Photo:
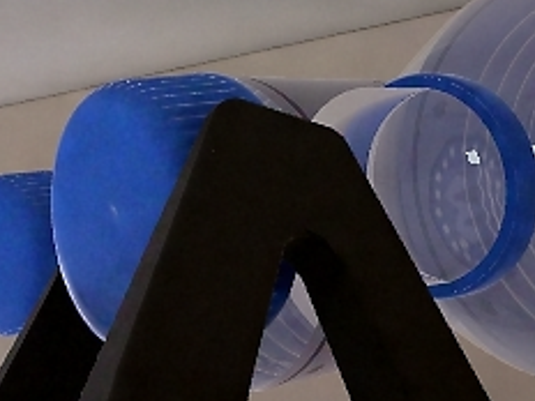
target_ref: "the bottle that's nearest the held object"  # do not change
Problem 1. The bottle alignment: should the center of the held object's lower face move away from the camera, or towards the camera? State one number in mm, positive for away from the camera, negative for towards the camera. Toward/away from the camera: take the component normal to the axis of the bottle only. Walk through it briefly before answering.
Leading end at [214, 206], bottle at [369, 189]
Gap along the axis ≈ 25.1 mm
Pushed straight on, it lands at [358, 194]
Its miss has a component of 10.8 px away from the camera
Scale that way ≈ 6.27 px/mm
Offset = 10.8 / 6.27 = 1.7 mm
=> -1.7
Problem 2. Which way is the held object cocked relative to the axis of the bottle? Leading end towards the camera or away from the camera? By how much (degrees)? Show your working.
If it were straight, the held object would be seen about 47° from end-on
It's seen about 54° from end-on
Its back end leans 54 - 47 = 7° away from the camera, so its leading end points towards the camera
=> Towards, 7°
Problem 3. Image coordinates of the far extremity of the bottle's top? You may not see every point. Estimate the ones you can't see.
[292, 195]
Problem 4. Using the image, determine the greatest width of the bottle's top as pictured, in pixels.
207 px
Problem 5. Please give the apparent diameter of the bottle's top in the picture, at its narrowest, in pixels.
162 px
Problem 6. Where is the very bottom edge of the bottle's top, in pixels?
[379, 294]
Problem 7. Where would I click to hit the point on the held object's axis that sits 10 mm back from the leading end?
[137, 216]
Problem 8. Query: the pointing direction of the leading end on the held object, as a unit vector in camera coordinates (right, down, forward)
[0.81, -0.02, 0.58]
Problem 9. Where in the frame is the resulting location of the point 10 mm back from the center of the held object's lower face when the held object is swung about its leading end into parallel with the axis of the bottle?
[144, 212]
